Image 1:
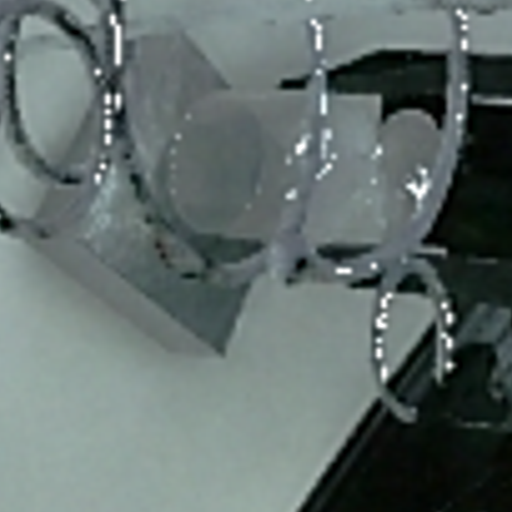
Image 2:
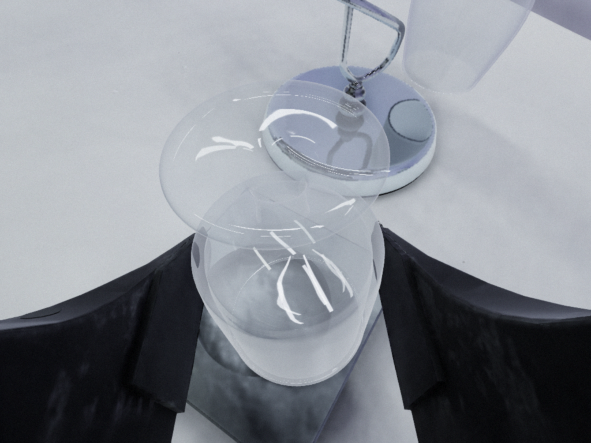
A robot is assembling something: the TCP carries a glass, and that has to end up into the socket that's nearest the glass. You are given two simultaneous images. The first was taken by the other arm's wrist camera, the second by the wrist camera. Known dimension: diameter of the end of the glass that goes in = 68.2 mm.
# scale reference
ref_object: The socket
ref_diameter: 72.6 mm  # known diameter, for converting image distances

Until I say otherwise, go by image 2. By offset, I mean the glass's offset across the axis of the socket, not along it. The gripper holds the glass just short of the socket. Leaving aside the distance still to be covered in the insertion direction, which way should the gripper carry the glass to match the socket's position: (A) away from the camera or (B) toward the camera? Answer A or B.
A
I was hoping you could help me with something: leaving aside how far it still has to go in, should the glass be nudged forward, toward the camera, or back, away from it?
back
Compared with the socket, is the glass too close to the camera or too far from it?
Too close
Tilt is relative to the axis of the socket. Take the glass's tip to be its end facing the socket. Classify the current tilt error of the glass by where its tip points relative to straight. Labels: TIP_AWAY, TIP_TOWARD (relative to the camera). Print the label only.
TIP_TOWARD
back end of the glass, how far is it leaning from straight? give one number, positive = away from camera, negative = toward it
+2°
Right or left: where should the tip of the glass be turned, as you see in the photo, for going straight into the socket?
left
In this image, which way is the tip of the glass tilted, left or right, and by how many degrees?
Right, 4 degrees
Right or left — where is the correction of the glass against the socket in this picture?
Left
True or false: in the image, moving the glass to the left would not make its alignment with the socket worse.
True
